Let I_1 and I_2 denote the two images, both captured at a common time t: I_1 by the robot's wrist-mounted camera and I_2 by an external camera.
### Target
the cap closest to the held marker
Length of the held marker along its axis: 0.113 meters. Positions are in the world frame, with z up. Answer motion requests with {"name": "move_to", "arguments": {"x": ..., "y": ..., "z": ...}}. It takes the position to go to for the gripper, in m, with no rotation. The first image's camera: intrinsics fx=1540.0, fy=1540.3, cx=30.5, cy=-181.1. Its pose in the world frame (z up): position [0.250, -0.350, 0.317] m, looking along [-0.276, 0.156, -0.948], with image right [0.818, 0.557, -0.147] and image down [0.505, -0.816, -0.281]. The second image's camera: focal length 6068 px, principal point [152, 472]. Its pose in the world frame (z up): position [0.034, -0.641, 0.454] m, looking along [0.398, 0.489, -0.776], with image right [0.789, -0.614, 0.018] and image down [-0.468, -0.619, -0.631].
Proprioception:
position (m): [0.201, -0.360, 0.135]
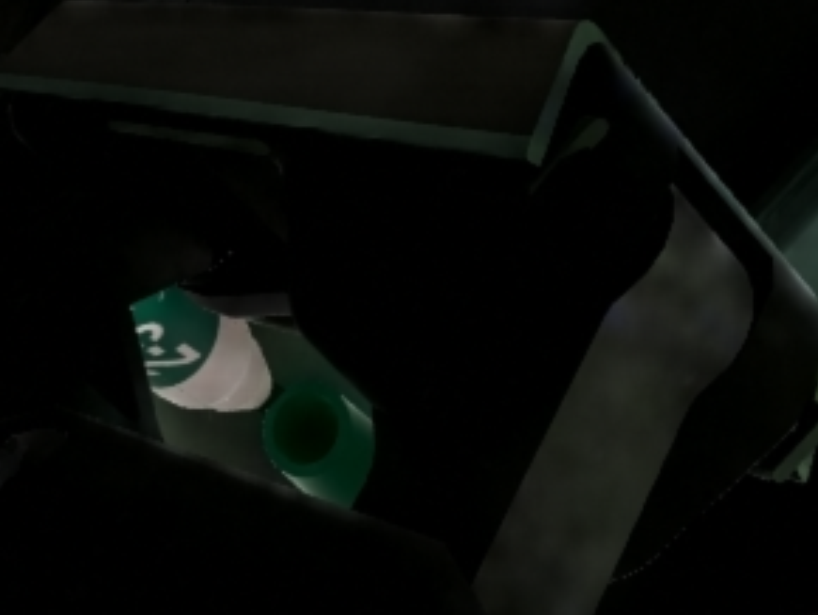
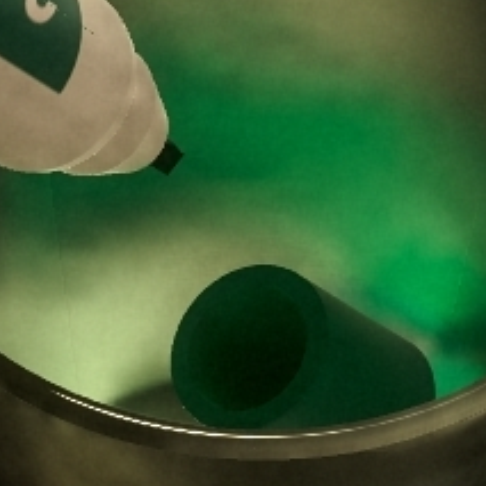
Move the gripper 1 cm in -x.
{"name": "move_to", "arguments": {"x": 0.191, "y": -0.360, "z": 0.135}}

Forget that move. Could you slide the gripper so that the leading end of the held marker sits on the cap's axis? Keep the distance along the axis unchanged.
{"name": "move_to", "arguments": {"x": 0.193, "y": -0.360, "z": 0.130}}
